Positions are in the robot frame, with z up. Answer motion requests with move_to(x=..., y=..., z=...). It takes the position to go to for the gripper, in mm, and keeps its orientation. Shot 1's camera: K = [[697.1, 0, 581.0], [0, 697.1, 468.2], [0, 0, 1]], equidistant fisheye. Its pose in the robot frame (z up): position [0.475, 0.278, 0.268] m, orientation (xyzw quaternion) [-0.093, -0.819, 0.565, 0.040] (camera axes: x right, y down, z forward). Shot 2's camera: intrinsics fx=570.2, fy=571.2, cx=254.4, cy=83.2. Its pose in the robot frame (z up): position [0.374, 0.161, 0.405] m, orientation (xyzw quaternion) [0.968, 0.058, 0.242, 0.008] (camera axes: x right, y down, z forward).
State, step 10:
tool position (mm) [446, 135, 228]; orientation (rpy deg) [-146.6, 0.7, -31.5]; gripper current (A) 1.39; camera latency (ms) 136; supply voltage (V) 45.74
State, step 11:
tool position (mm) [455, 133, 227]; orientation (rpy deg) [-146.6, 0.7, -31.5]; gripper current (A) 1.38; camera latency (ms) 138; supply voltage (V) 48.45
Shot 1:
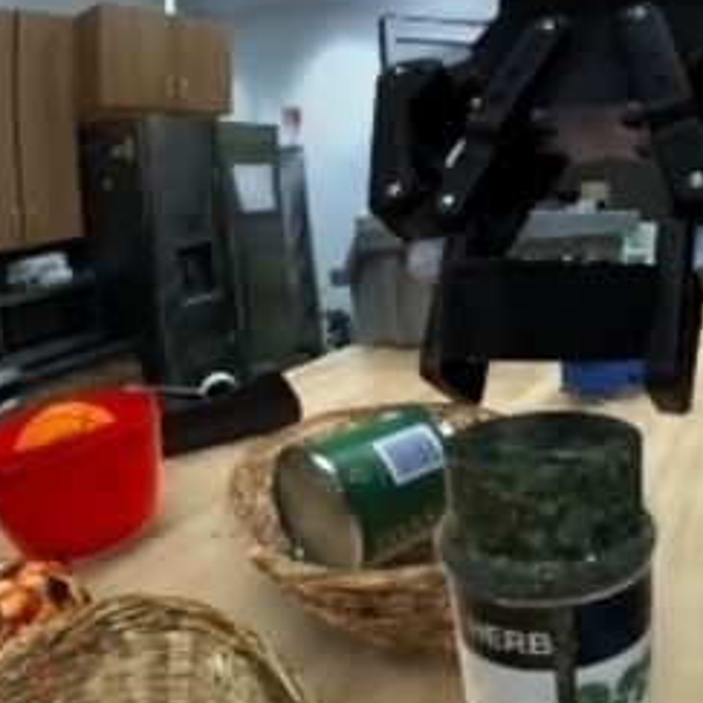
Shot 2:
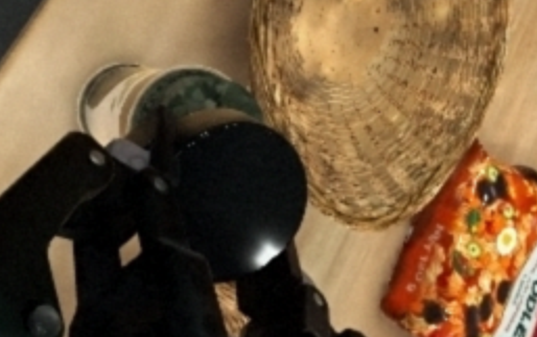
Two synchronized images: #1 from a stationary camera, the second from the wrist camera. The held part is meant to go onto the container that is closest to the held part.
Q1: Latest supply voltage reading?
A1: 48.45 V
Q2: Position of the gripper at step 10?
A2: [446, 135, 228]
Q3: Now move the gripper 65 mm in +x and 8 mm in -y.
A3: move_to(x=520, y=125, z=227)
